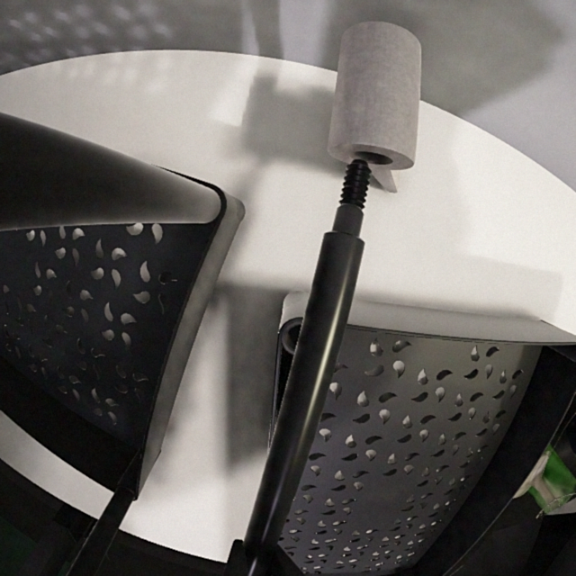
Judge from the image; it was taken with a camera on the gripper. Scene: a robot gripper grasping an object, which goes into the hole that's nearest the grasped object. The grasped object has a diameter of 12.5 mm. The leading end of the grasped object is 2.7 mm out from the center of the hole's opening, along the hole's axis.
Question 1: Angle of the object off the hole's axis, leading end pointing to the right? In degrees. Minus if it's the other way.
2.8
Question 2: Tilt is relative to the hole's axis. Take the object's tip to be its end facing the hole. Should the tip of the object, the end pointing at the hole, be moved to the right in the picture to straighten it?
No
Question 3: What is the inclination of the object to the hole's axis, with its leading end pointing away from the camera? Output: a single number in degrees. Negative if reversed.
13.9
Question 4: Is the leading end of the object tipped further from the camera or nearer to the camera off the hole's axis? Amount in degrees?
13.9 deg further
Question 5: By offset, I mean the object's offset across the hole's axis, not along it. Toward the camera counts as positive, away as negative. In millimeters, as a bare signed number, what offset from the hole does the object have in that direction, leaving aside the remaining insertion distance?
2.1
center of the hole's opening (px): (370, 158)
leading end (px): (360, 163)
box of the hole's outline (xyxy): [348, 151, 393, 164]
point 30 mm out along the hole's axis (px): (357, 248)
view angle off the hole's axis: 74.7 deg
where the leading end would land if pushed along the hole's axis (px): (361, 155)
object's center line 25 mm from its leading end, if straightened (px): (348, 240)
